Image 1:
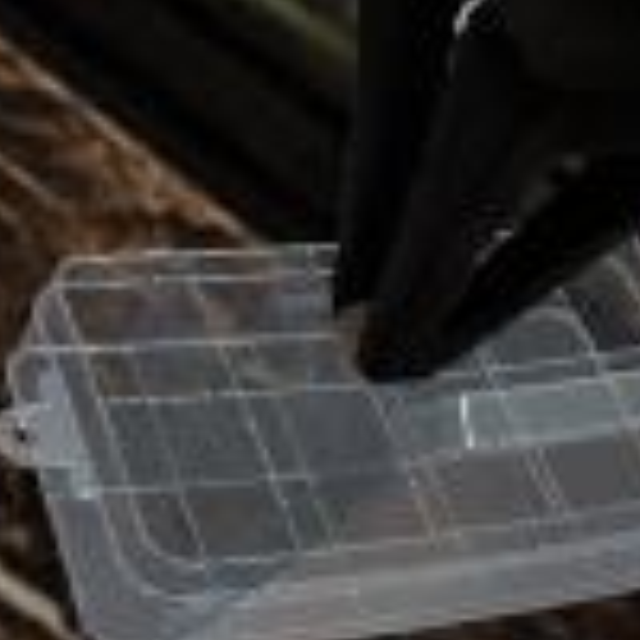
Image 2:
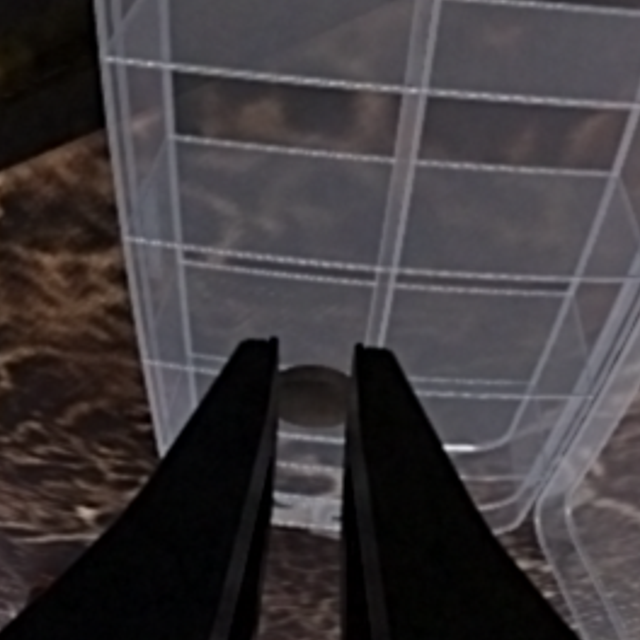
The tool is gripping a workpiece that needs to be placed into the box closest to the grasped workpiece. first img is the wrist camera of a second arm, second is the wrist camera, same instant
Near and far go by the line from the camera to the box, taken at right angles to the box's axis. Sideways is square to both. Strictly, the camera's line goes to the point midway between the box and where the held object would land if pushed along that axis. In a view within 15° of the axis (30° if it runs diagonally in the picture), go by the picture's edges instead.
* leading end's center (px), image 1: [361, 343]
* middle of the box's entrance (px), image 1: [394, 308]
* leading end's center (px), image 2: [314, 383]
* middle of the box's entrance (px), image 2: [257, 323]
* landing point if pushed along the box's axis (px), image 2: [315, 378]
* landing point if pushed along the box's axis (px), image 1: [359, 347]
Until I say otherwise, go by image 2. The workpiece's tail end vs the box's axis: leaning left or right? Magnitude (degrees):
right, 2°
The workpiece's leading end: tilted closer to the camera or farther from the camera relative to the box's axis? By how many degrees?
0°
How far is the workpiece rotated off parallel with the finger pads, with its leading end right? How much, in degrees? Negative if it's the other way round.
+2
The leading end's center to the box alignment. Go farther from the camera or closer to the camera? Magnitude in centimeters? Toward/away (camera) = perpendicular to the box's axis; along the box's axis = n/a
closer, 1.04 cm
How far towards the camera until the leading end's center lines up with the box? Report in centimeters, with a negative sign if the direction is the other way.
+1.04
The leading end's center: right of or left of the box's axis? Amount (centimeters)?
right, 0.84 cm
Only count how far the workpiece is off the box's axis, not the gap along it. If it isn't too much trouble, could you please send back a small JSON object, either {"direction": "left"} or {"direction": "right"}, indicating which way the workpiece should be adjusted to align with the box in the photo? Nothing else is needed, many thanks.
{"direction": "left"}
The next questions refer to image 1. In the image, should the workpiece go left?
No
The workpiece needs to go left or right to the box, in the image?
Right
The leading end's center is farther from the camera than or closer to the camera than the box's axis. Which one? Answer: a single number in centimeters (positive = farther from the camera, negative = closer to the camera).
-1.32
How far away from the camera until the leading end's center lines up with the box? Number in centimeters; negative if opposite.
+1.32
